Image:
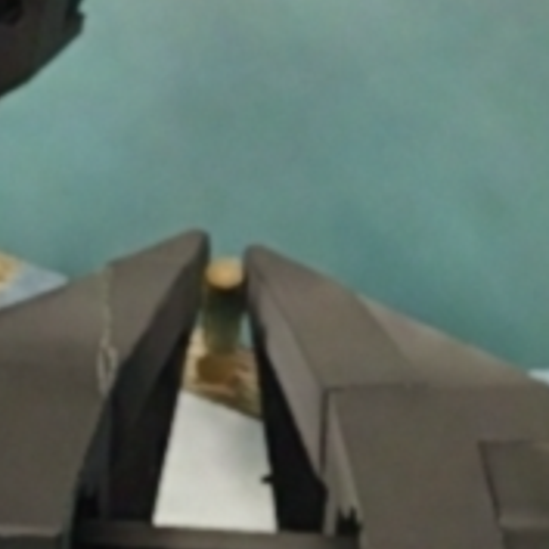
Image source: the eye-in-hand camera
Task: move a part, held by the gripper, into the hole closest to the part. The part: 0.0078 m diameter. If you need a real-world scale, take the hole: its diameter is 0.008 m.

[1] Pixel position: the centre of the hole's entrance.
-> (215, 368)
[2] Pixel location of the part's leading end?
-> (220, 344)
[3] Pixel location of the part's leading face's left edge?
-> (201, 342)
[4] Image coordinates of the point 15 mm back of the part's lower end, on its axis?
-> (223, 302)
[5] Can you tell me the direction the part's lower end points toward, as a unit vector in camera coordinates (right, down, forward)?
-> [-0.01, 0.57, 0.82]
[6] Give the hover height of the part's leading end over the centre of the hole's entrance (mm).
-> 3.4
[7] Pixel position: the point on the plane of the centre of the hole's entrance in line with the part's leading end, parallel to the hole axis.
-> (219, 355)
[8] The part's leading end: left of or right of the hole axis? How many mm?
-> 0.6 mm right
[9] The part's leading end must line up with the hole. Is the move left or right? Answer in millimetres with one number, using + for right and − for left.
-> -0.6
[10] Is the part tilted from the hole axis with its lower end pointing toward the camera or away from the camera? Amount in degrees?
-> 10.9° away
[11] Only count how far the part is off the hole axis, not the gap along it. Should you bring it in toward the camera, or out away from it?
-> In toward the camera
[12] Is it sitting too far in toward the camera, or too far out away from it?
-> Too far out away from it
